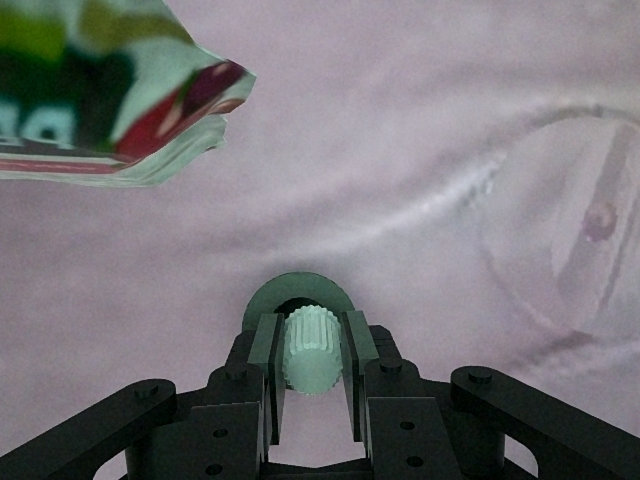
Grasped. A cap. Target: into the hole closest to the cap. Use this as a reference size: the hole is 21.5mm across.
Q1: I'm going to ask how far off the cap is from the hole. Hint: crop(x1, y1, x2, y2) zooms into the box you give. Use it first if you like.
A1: crop(240, 260, 400, 420)
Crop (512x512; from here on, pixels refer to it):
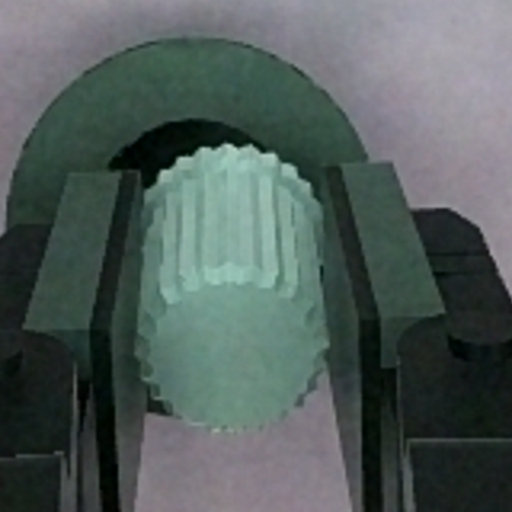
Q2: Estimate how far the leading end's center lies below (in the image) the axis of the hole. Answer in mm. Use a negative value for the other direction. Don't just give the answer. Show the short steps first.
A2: Leading end at (230, 230), hole at (193, 225)
Gap along the axis ≈ 6.3 mm
Pushed straight in, it lands at (229, 225)
Its miss has a component of 0.8 px down in the image
Scale that way ≈ 9.9 px/mm
Offset = 0.8 / 9.9 = 0.1 mm
Answer: 0.1
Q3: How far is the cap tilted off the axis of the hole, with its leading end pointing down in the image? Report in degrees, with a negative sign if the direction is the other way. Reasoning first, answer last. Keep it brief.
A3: Leading end at (230, 230)
20 mm back along its center line: (231, 335)
If it were straight, that would be at (232, 246)
The difference has a component of 91.6 px down in the image
At about 11.83 px/mm, that's 91.6 / 11.83 = 7.7 mm
Its tail end leans asin(7.7 / 20) = 23° that way, so its leading end points up in the image
Answer: -23
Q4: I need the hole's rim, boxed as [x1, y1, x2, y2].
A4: [87, 118, 299, 333]
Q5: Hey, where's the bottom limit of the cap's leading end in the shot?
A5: (229, 314)
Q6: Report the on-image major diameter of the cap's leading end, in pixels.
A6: 189
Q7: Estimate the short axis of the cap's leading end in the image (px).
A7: 171
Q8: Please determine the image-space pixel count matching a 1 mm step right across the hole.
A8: 9.8
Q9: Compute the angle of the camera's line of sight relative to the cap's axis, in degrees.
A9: 27
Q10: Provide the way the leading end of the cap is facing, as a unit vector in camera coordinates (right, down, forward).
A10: [-0.02, -0.28, 0.96]
